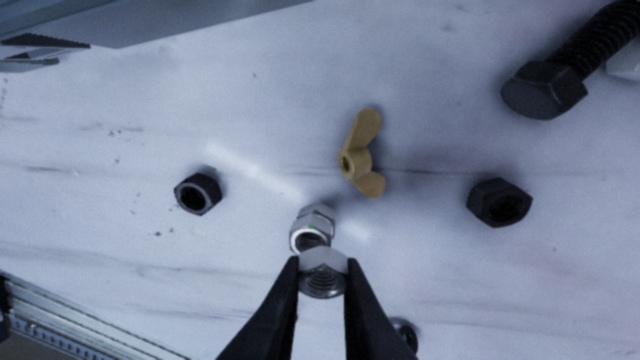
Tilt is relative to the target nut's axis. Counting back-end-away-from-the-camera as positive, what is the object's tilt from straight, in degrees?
6.0 degrees
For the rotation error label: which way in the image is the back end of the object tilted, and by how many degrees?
Right, 5.7°
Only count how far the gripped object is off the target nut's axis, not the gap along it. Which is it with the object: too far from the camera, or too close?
Too close to the camera, 2 mm.
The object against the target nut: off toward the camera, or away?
toward the camera
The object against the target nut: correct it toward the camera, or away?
away
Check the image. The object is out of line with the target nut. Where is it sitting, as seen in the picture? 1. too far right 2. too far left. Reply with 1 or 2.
1
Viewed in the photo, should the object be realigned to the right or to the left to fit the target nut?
Left
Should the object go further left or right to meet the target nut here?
left
